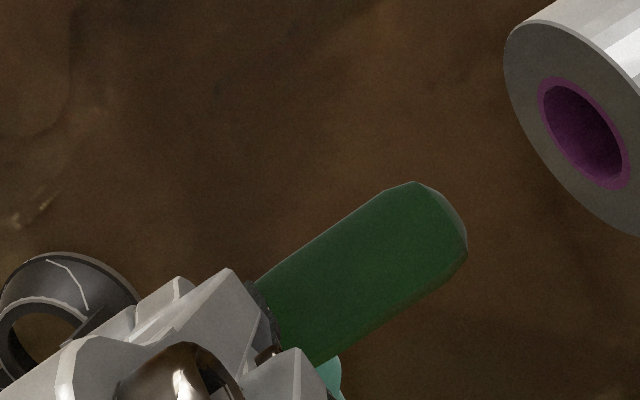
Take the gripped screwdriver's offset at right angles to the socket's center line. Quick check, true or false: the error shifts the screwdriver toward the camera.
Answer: True
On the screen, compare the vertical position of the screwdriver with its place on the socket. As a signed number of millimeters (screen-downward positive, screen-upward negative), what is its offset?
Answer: -0.6 mm
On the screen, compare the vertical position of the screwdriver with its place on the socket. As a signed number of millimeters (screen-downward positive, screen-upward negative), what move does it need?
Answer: +0.6 mm
